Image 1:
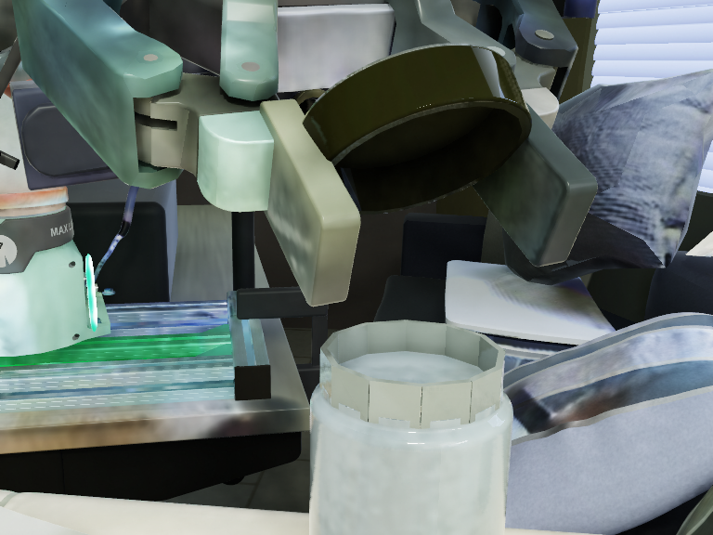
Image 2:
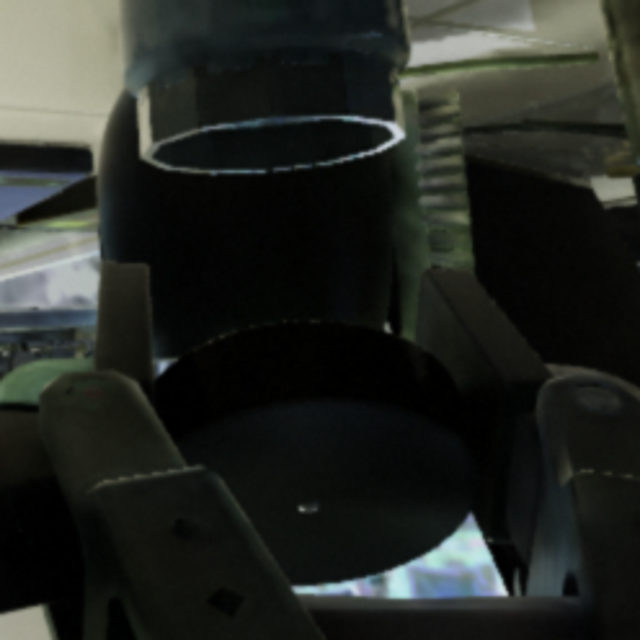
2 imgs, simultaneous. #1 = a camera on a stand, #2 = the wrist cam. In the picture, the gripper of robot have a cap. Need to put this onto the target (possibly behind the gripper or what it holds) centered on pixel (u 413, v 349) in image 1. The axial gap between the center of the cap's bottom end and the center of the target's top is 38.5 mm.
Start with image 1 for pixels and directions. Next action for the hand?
Swing the cap's rear end 20° to the right and 32° nearer to the camera, pivoting on its leading end. Move the cap 0.7 mm further from the camera. Then push it straight on.
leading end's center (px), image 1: (423, 164)
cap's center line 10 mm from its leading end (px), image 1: (407, 120)
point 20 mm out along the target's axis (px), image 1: (417, 255)
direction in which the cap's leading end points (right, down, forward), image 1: [0.28, 0.91, -0.30]
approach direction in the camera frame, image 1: [-0.02, 0.97, 0.25]
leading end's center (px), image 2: (297, 422)
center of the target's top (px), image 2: (272, 147)
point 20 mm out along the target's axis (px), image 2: (285, 286)
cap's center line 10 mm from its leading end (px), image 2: (306, 488)
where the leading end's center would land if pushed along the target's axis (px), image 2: (271, 148)
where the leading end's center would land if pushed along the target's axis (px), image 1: (415, 350)
